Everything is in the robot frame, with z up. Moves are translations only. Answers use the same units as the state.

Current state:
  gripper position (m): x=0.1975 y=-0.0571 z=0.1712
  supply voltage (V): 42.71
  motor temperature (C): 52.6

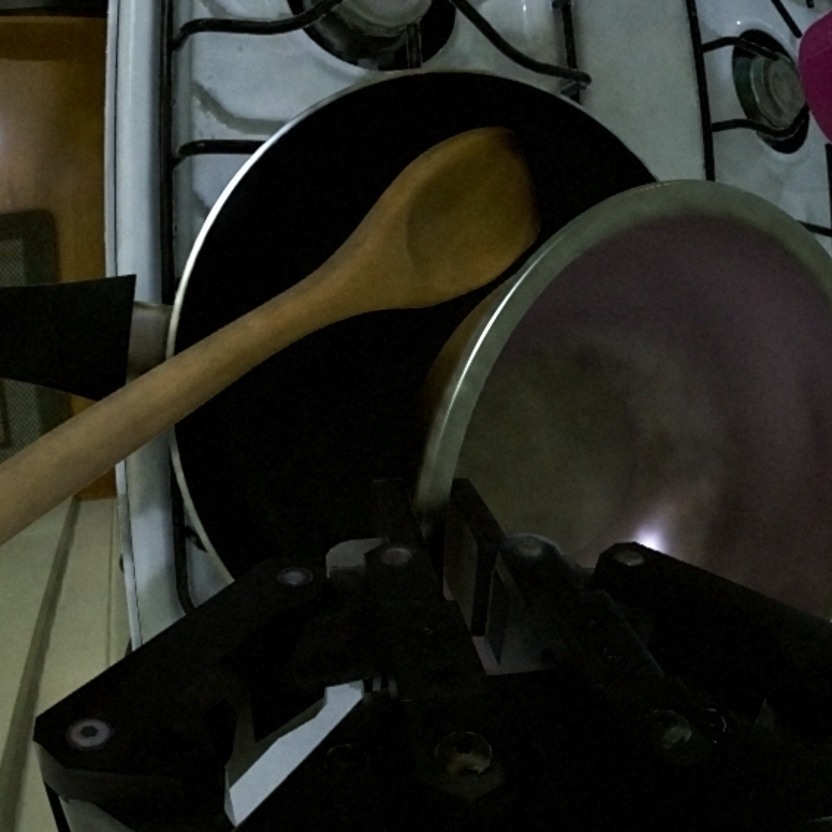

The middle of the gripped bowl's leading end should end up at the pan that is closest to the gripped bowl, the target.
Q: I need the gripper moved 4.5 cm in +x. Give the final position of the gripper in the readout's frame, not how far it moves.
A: x=0.2425 y=-0.0571 z=0.1712
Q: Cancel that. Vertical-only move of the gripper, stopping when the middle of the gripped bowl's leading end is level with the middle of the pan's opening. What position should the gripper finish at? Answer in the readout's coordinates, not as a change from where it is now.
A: x=0.1975 y=-0.0571 z=0.1376
